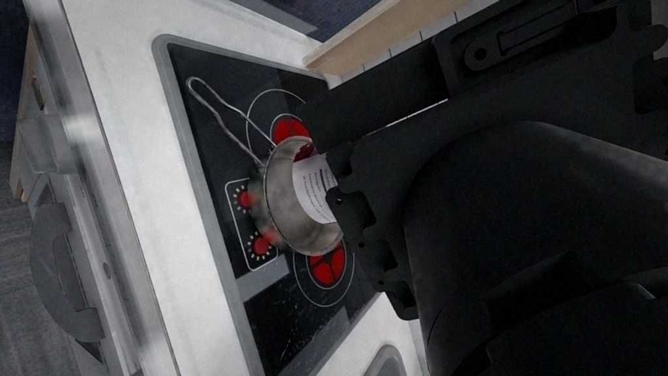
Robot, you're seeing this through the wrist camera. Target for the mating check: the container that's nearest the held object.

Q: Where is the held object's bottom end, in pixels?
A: [322, 182]

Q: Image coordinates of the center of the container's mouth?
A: [313, 193]

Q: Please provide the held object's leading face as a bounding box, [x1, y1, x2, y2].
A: [291, 142, 346, 224]

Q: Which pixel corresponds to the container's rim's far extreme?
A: [344, 185]

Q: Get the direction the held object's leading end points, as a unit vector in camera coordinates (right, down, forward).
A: [-0.79, 0.19, 0.58]

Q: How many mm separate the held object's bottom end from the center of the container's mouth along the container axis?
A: 15.3 mm

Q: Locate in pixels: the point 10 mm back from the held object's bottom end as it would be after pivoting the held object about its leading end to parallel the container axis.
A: [332, 179]

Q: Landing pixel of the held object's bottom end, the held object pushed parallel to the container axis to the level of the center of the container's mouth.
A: [308, 186]

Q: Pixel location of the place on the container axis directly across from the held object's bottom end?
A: [328, 190]

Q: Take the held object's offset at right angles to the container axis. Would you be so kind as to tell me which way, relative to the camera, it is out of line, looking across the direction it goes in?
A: Toward the camera

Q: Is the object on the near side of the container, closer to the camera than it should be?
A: Yes

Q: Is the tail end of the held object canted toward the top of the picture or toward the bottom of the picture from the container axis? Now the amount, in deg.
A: Down, 1°

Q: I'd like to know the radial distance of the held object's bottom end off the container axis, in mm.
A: 8.4 mm
